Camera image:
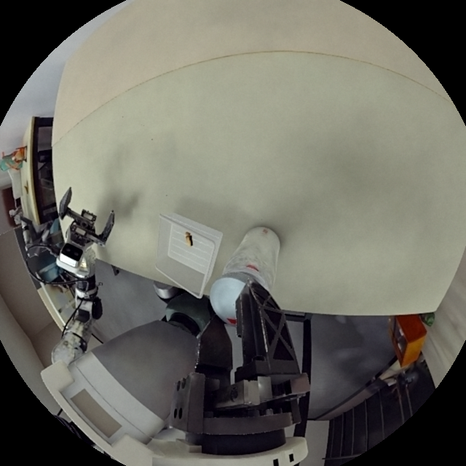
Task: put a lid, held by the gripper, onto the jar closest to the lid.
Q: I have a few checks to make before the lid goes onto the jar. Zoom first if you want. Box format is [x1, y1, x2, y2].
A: [180, 250, 280, 350]
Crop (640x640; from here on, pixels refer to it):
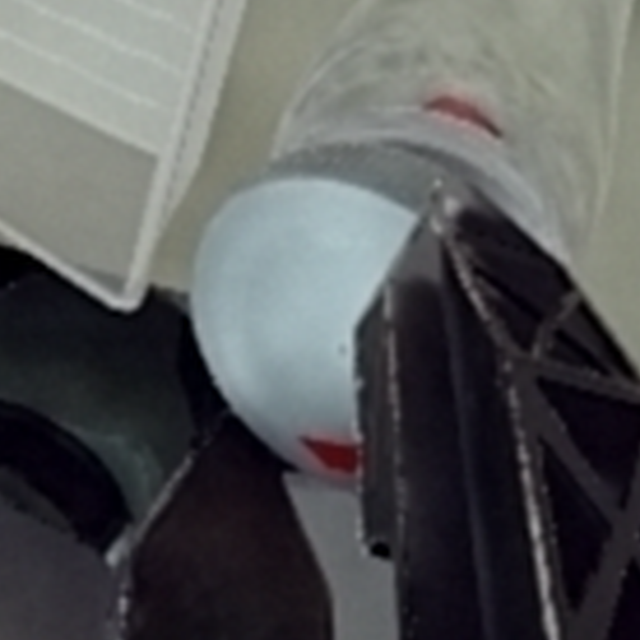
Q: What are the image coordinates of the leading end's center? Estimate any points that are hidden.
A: [379, 316]
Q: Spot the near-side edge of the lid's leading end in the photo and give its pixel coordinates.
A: [445, 168]
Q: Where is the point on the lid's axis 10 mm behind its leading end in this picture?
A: [341, 351]
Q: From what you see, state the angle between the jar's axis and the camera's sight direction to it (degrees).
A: 41
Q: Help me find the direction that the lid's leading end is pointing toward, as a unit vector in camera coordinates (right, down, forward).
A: [0.50, -0.15, 0.85]
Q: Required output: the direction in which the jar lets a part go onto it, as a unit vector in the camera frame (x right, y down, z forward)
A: [0.30, -0.33, 0.90]
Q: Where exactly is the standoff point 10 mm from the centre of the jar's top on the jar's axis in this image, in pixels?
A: [379, 317]
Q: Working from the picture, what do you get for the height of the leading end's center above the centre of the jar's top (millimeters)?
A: 7
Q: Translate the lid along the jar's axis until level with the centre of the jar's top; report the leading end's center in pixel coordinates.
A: [393, 282]
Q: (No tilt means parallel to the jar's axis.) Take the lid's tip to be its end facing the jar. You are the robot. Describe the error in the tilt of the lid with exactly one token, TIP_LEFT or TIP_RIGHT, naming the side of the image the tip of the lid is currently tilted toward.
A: TIP_RIGHT
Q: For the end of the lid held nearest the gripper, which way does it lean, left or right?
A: left
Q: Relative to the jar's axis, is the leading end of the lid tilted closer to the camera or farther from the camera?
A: Farther
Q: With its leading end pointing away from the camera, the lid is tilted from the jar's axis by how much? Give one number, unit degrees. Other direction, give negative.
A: 5
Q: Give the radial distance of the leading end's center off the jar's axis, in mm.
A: 2
